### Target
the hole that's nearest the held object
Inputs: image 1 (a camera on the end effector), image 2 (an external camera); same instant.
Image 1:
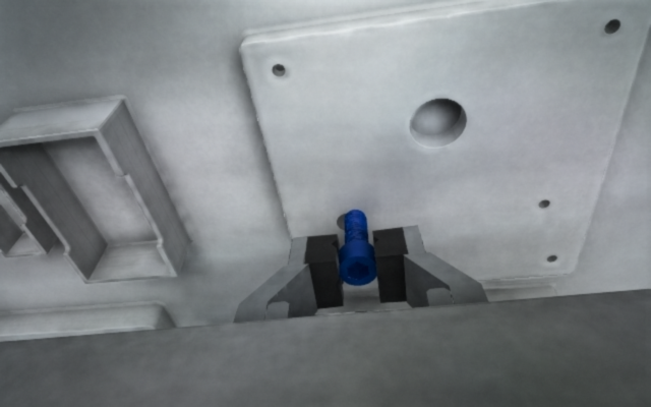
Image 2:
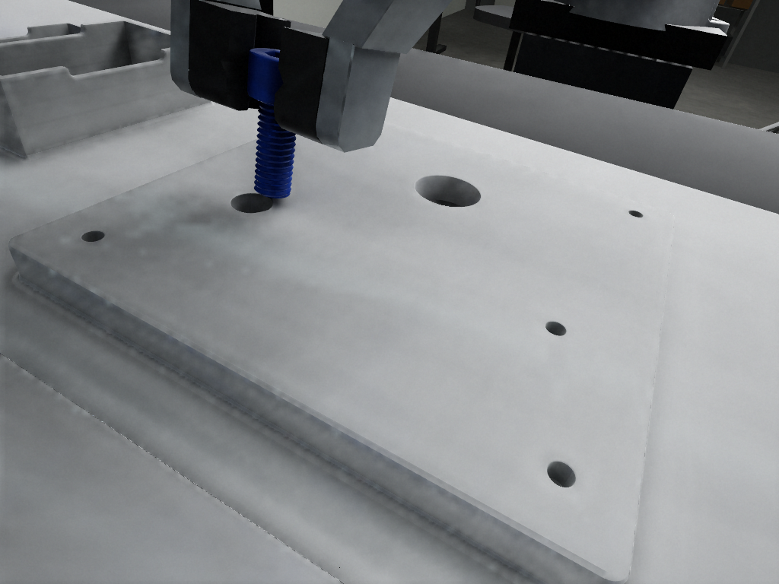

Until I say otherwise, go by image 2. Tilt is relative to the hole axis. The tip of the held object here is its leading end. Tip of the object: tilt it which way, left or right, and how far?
5.2° to the right
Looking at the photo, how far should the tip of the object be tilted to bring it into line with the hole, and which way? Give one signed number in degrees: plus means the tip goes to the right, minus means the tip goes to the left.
5.2°
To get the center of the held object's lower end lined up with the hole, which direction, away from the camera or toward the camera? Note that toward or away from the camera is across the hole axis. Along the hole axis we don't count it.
toward
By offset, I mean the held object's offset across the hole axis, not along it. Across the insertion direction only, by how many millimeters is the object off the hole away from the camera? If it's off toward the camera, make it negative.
+0.9 mm
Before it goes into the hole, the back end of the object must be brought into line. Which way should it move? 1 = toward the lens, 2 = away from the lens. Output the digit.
1
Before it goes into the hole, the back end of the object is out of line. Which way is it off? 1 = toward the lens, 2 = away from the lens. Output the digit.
2
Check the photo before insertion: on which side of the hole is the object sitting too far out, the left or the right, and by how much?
The right, 4.6 mm
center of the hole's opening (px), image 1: x=348, y=222
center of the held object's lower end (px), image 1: x=355, y=218
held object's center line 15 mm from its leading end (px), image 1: x=356, y=244
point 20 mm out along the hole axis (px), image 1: x=349, y=262
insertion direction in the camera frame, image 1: [0.03, -0.64, 0.76]
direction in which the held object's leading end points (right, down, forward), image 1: [0.02, -0.55, 0.83]
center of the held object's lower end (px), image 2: x=272, y=191
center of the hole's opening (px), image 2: x=251, y=202
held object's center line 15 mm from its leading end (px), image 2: x=277, y=124
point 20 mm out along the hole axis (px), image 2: x=247, y=112
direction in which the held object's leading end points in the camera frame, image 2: [-0.20, 0.82, 0.54]
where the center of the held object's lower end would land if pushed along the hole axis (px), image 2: x=272, y=200
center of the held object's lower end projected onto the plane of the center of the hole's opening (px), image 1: x=355, y=214
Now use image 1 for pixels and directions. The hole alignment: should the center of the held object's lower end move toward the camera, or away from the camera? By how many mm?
away, 3.9 mm
